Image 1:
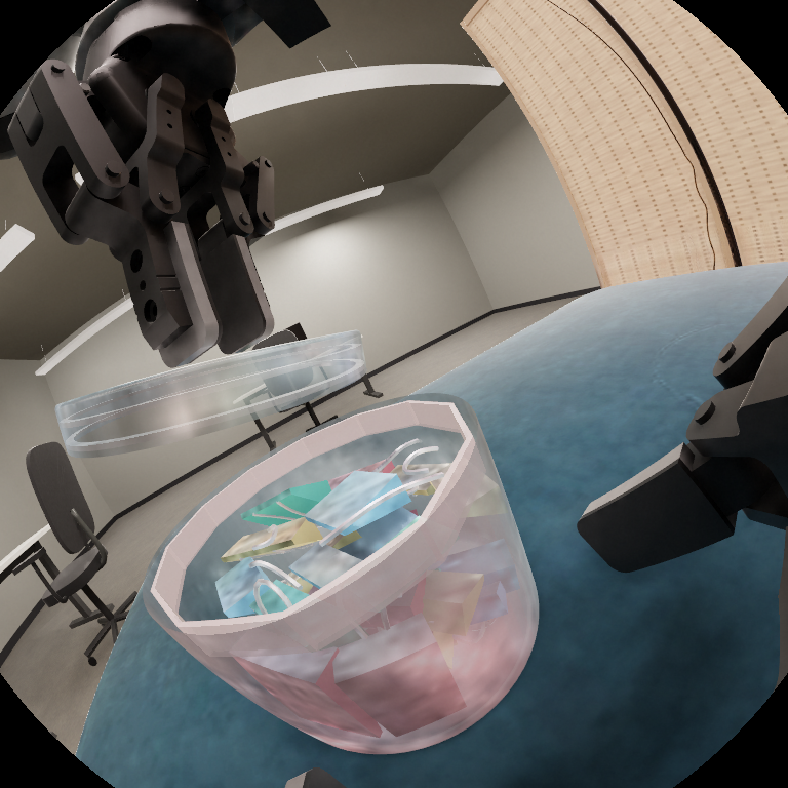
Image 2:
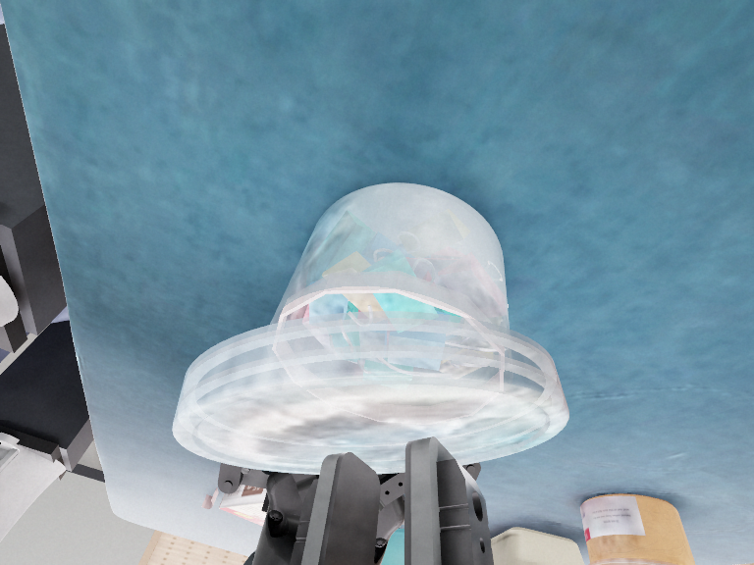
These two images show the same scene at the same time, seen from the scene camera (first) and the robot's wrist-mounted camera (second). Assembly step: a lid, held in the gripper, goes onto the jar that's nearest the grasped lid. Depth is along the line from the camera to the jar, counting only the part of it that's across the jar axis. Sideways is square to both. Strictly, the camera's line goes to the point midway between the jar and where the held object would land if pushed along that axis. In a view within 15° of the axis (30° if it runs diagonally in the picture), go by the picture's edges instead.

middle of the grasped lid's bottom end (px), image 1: (214, 399)
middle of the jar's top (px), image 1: (295, 485)
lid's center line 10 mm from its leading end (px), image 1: (207, 369)
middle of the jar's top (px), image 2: (385, 369)
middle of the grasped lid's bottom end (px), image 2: (372, 399)
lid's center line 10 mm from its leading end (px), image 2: (373, 434)
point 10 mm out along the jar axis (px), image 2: (381, 391)
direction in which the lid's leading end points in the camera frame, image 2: [-0.04, -0.82, 0.57]
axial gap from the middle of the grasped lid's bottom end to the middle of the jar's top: 29.4 mm
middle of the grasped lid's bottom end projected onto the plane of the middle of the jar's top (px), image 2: (387, 322)
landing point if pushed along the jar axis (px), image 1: (258, 476)

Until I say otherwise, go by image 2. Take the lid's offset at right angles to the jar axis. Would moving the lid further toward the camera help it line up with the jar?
No

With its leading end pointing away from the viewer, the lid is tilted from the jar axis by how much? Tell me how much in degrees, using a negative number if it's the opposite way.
-9

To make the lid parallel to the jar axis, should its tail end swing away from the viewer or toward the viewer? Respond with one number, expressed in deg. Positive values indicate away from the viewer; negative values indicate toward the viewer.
-9

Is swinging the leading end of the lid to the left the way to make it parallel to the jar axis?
no

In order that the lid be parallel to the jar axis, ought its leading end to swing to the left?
no

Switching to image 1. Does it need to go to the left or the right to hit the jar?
right
